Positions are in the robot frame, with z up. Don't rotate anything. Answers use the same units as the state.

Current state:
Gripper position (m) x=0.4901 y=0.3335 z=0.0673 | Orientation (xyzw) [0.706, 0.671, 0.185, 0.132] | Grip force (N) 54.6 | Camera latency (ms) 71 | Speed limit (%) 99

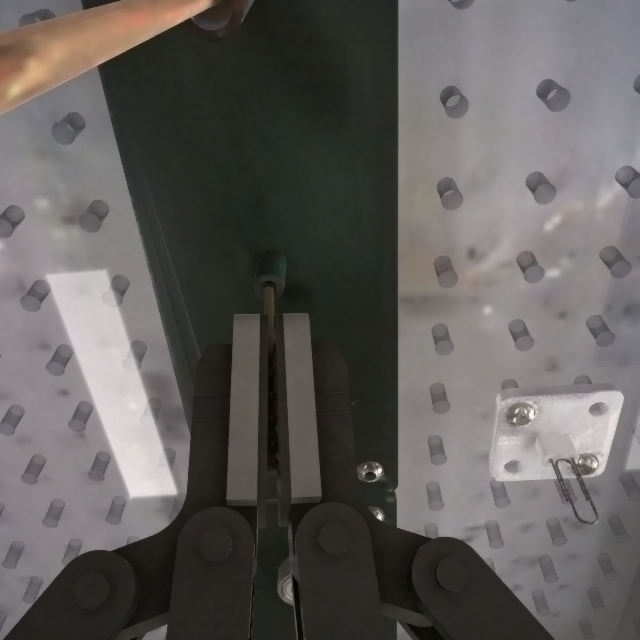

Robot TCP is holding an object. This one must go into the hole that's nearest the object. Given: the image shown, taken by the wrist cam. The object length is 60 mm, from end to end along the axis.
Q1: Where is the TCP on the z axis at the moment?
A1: 0.0673 m

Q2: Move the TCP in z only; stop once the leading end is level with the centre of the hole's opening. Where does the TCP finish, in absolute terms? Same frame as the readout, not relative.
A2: x=0.4901 y=0.3335 z=0.0638
